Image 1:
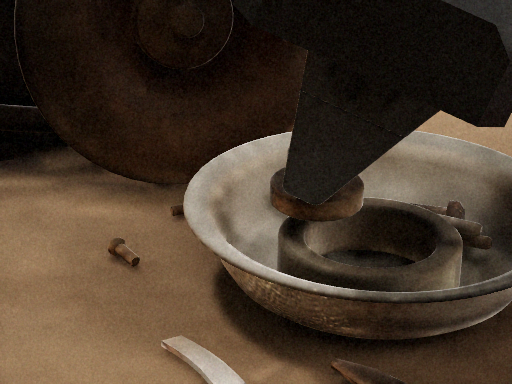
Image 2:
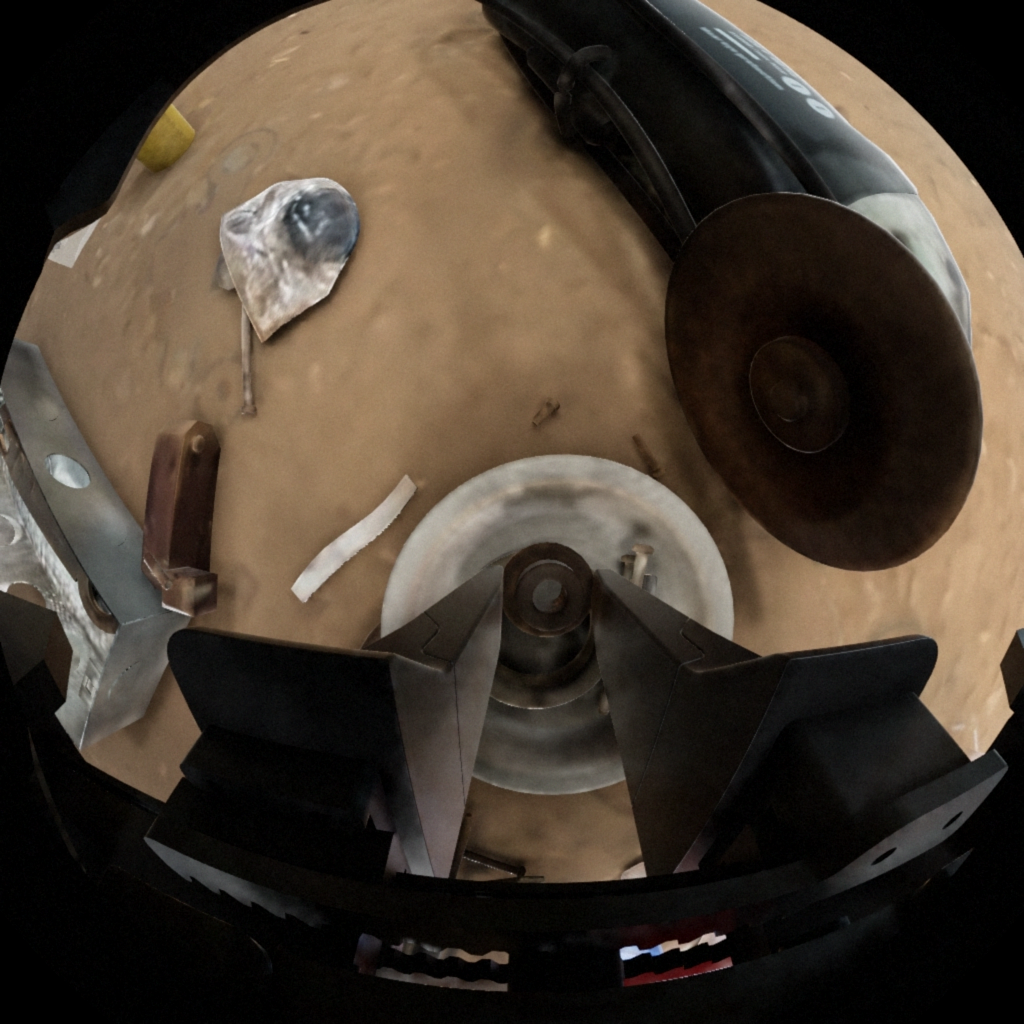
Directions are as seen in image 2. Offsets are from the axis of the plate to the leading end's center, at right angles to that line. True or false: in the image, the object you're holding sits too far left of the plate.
True

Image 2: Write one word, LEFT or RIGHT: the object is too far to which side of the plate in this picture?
LEFT

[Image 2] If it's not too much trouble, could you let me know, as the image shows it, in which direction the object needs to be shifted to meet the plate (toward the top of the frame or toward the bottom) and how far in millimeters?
Toward the bottom of the frame, 16.4 mm

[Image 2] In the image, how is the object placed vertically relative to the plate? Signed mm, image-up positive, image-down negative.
+16.4 mm
